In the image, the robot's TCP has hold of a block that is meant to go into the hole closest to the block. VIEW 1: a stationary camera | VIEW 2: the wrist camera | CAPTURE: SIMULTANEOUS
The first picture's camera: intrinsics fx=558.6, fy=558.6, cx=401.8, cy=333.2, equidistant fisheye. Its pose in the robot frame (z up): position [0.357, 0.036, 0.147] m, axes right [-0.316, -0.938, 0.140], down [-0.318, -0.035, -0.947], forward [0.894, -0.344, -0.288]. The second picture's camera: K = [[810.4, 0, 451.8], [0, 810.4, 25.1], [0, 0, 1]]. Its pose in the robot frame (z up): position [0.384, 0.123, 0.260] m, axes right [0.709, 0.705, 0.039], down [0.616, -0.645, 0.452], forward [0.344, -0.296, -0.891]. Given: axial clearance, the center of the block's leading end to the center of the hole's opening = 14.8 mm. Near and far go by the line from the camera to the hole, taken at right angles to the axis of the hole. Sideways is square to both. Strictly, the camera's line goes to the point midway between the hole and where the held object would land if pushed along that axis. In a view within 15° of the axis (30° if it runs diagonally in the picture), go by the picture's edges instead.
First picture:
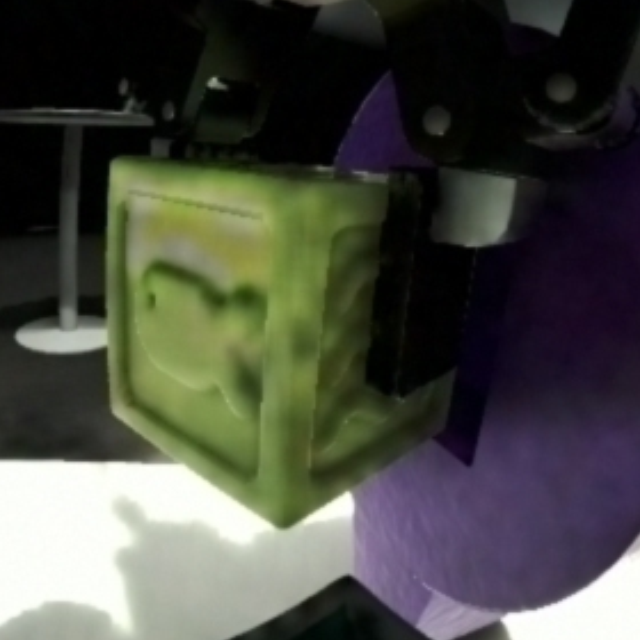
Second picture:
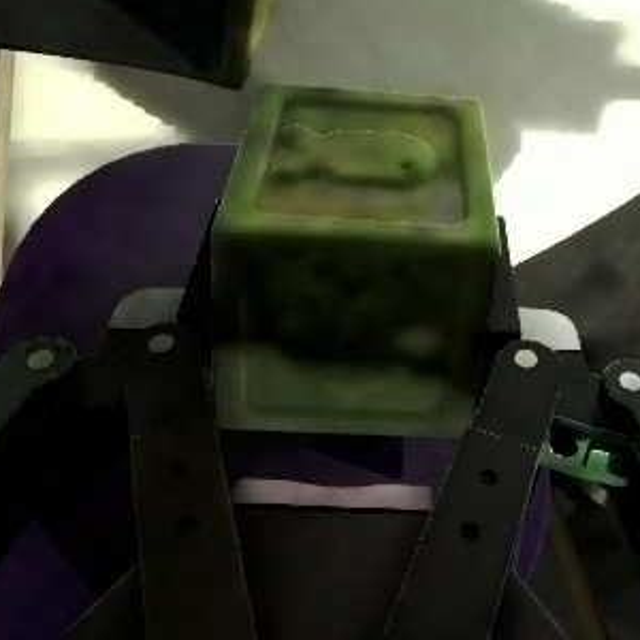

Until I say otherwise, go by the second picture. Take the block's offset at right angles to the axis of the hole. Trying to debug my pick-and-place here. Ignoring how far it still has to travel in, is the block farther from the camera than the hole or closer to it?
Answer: Closer
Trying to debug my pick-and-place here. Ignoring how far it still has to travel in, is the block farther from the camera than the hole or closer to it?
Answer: Closer
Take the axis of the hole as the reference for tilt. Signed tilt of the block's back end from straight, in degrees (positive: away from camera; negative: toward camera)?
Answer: -10°
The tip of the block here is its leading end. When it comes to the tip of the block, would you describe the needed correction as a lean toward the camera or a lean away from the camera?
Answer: Toward
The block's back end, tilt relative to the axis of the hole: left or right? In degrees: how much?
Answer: left, 23°
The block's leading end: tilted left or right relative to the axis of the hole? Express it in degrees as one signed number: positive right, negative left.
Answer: 23
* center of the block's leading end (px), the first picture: (367, 288)
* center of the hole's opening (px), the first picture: (424, 319)
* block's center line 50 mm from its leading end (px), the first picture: (195, 324)
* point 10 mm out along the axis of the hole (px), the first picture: (390, 320)
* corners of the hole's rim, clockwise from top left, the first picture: (385, 196), (519, 229), (471, 469), (360, 379)
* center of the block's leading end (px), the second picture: (352, 337)
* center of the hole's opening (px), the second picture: (311, 346)
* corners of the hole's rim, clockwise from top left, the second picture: (234, 232), (405, 303), (402, 482), (183, 405)
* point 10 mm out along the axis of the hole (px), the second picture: (329, 321)
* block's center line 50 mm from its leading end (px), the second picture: (365, 168)
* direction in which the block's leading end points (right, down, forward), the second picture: [-0.11, 0.89, 0.44]
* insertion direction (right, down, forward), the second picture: [-0.53, 0.77, 0.37]
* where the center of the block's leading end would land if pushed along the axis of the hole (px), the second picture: (323, 374)
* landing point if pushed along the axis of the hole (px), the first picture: (419, 289)
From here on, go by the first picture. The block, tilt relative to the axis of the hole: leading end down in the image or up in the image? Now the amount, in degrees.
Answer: up, 8°
